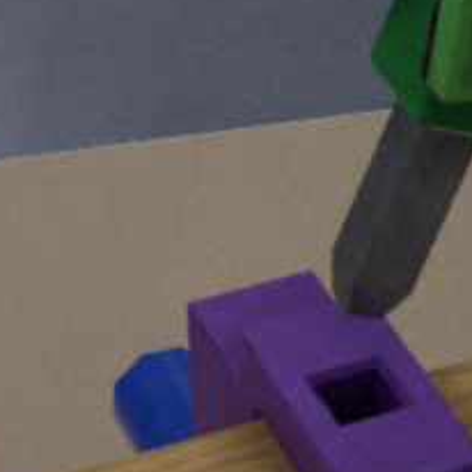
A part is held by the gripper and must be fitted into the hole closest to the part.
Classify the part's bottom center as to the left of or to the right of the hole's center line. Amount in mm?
0 mm
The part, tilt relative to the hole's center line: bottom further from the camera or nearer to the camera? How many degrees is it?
nearer, 10 degrees
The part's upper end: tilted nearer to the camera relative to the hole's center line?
no
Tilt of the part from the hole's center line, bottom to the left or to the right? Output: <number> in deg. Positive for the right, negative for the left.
-22
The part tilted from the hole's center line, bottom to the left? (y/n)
yes
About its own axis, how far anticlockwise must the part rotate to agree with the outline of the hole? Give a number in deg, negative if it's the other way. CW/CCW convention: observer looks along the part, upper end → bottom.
3
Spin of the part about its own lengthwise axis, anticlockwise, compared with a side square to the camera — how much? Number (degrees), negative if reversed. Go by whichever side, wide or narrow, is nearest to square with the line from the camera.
33
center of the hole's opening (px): (359, 390)
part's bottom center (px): (356, 306)
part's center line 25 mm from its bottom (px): (434, 128)
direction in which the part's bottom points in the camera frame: [-0.38, 0.85, 0.37]
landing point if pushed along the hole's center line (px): (357, 391)
